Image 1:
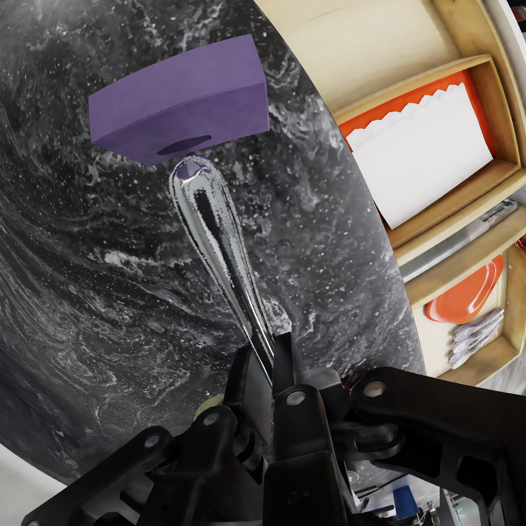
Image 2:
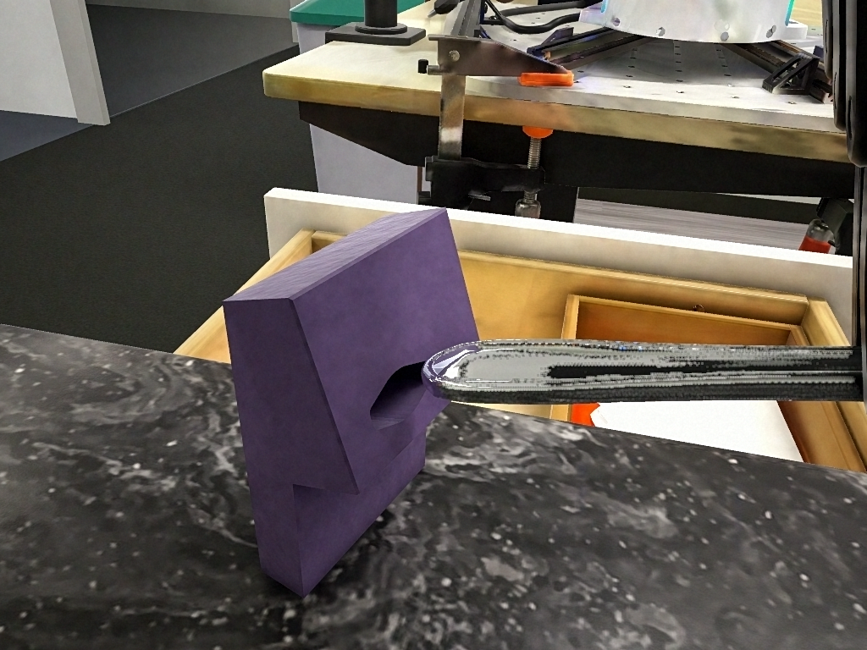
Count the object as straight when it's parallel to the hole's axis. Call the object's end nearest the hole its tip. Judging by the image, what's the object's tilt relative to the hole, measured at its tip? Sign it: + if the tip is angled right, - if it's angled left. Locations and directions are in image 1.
-9°

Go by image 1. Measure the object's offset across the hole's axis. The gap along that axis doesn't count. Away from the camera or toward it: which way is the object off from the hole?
toward
